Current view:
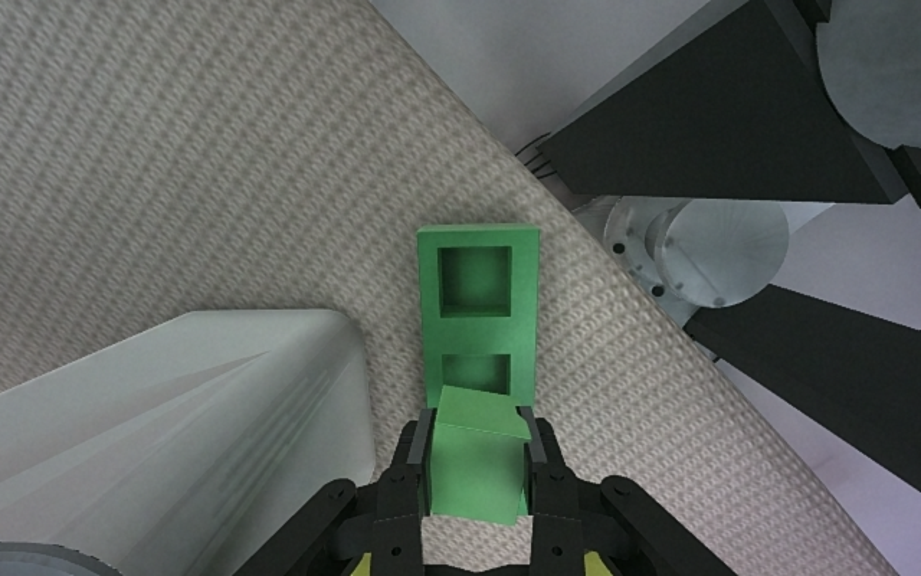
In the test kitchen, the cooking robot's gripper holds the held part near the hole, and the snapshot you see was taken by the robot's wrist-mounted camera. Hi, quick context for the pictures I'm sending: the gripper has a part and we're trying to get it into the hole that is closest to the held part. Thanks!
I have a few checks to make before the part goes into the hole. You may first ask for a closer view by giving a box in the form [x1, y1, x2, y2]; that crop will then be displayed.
[360, 270, 590, 500]
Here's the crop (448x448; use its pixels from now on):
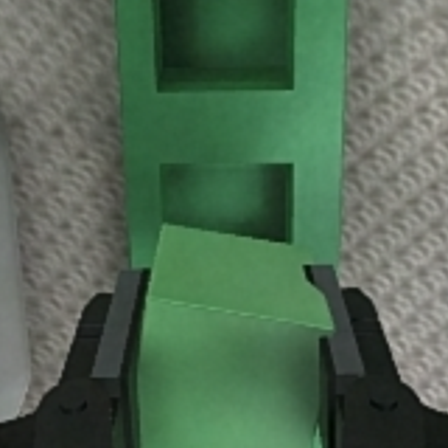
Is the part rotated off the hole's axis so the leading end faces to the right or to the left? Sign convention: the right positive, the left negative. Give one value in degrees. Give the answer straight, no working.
0
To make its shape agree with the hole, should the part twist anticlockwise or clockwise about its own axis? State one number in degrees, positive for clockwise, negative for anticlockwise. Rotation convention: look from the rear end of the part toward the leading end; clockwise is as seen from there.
-10
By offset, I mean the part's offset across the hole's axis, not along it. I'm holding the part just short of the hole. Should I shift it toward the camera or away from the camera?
I should shift it toward the camera.
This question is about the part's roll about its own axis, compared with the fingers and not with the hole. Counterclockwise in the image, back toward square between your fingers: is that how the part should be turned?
Yes
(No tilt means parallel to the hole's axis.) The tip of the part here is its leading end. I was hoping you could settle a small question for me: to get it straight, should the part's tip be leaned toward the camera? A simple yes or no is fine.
Yes
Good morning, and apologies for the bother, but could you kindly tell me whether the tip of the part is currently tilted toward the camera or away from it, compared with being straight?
Away
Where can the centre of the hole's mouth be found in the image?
(227, 223)
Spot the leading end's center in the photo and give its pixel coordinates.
(225, 305)
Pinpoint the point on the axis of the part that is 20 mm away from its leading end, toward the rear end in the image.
(225, 353)
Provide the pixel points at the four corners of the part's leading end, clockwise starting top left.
(162, 222), (312, 246), (286, 386), (141, 361)
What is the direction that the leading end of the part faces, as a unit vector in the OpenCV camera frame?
[0.04, -0.12, 0.99]
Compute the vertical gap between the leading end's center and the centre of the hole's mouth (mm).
34.0 mm
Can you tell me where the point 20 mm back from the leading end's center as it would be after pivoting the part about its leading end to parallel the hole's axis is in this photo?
(226, 364)
